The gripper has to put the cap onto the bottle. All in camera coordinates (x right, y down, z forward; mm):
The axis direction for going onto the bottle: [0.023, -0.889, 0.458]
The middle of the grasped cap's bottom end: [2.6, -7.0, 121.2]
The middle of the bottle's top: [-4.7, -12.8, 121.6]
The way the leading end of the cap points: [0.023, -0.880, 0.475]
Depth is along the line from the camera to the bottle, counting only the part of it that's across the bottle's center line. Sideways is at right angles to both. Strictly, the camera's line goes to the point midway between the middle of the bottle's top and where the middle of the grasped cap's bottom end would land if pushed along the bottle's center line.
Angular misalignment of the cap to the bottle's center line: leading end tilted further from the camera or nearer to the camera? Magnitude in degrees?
Further, 1.1°
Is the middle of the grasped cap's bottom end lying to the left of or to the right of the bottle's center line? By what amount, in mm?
Right, 7.5 mm
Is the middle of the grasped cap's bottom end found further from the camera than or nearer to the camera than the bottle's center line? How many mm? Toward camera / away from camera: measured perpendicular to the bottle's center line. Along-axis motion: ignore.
Further, 2.1 mm
